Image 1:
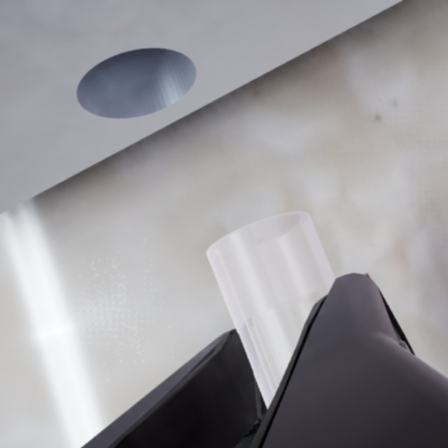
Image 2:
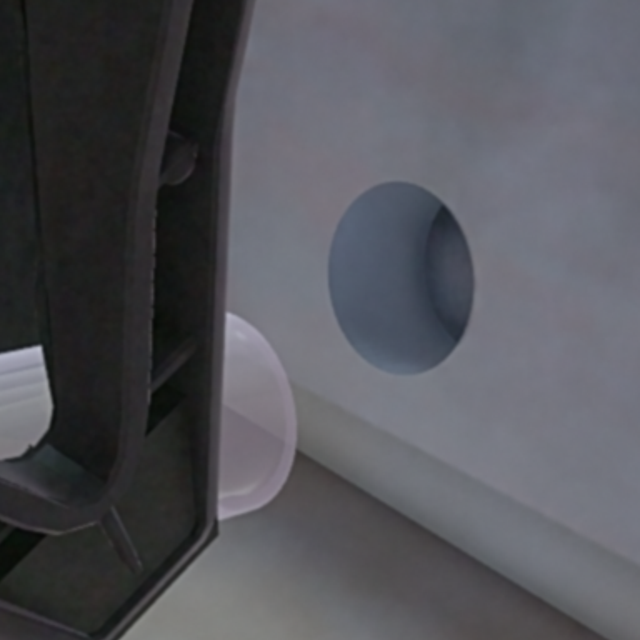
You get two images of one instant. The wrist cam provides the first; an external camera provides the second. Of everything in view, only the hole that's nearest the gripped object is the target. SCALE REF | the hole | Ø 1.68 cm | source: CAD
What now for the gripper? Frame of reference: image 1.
Tilt the gripped object's rear end 4° to the near side, pivoting on its leading end. Shift the gripped object 8.8 mm left and 3.1 mm to the near side. Then push it straight in.
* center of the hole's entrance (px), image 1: [138, 85]
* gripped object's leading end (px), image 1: [258, 234]
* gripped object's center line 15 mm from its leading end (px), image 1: [298, 335]
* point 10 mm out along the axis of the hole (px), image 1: [159, 147]
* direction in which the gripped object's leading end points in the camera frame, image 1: [-0.37, -0.91, 0.16]
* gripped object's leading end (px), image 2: [226, 410]
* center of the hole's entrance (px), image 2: [398, 278]
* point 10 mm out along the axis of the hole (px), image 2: [318, 286]
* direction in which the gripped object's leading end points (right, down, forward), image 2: [0.66, -0.11, 0.74]
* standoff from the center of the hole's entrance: 25.3 mm
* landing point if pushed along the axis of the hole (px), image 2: [444, 374]
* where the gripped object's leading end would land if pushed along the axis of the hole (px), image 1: [201, 78]
